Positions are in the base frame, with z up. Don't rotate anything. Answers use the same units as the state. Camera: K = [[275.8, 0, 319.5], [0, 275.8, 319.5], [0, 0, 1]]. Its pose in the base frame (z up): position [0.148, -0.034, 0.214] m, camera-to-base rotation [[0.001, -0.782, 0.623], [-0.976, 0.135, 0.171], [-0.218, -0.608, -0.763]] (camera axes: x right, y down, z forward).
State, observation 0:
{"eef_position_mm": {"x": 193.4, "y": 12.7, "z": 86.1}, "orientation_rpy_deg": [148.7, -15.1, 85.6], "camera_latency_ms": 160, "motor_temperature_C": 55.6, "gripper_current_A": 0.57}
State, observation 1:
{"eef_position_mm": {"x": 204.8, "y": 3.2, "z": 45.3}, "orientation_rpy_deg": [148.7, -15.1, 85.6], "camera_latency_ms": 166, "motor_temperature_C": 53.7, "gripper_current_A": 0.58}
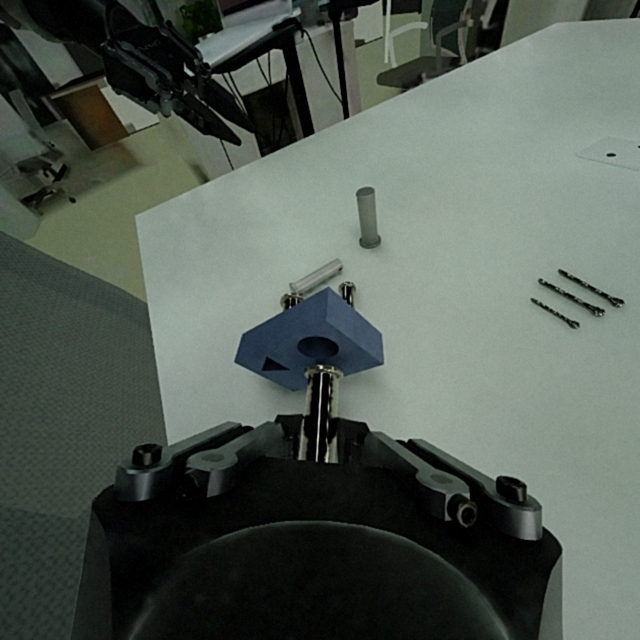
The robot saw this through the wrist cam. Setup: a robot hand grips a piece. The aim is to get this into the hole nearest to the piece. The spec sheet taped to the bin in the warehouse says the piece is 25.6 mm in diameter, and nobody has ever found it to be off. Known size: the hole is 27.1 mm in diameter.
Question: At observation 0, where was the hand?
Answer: {"x": 193.4, "y": 12.7, "z": 86.1}

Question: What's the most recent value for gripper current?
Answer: 0.58 A
